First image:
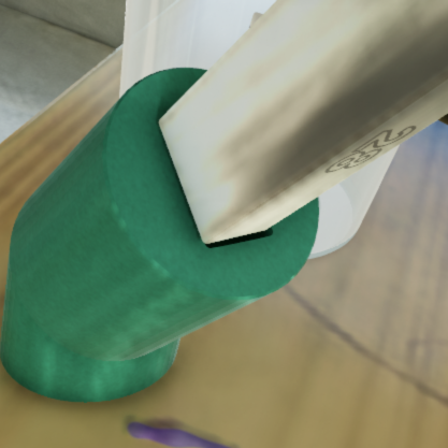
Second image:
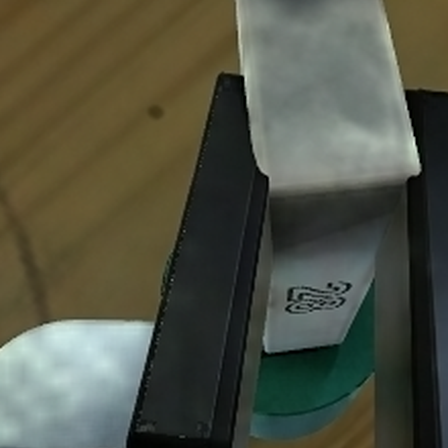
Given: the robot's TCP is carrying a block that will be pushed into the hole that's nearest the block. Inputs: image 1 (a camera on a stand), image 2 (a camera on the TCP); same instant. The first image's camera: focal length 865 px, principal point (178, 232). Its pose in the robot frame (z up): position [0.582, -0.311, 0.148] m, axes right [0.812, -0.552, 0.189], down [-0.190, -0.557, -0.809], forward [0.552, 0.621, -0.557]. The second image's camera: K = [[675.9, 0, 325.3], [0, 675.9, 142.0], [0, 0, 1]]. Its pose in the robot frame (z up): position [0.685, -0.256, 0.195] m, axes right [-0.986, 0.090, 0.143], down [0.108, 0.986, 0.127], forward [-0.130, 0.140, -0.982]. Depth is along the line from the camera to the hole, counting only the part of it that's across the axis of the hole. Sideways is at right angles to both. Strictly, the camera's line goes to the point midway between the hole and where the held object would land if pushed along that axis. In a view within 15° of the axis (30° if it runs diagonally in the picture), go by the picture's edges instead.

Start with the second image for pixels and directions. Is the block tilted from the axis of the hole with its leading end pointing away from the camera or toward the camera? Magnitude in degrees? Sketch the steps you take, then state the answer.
If it were straight, the block would be seen about 16° from end-on
It's seen about 15° from end-on
Its back end leans 16 - 15 = 1° toward the camera, so its leading end points away from the camera
So: 1 degree away
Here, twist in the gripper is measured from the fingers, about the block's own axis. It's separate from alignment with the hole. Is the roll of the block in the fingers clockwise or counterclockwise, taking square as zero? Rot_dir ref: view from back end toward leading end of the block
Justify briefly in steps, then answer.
Across its leading end, its midline runs from (258, 289) to (334, 279)
Square in the fingers, that would run from (258, 280) to (334, 288)
So it's rolled about 13° counterclockwise
So: Counterclockwise
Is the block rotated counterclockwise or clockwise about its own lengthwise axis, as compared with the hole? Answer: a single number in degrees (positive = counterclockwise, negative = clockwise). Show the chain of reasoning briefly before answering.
Across its leading end, its midline runs from (258, 289) to (334, 279)
Matched to the hole, that would run from (258, 288) to (334, 280)
So it's rolled about 1° counterclockwise
So: 1
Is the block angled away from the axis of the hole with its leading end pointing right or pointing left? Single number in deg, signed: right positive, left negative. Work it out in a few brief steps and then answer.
Leading end at (296, 284)
50 mm back along its center line: (309, 178)
If it were straight, that would be at (306, 172)
The difference has a component of 3.3 px right
At about 7.83 px/mm, that's 3.3 / 7.83 = 0.4 mm
Its back end leans asin(0.4 / 50) = 0° that way
So: 0
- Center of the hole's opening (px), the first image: (219, 177)
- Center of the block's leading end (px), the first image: (211, 176)
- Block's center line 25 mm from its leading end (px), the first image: (289, 113)
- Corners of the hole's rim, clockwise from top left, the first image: (162, 119), (230, 112), (274, 235), (207, 249)
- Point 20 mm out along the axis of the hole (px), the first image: (280, 131)
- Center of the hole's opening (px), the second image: (282, 287)
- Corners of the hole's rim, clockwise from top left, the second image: (237, 229), (315, 222), (330, 350), (246, 359)
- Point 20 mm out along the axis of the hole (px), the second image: (283, 254)
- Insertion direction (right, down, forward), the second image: [-0.06, 0.47, 0.88]
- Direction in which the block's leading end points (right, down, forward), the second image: [-0.07, 0.46, 0.89]
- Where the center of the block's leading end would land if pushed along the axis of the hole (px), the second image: (296, 286)
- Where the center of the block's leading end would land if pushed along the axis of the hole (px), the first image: (207, 179)
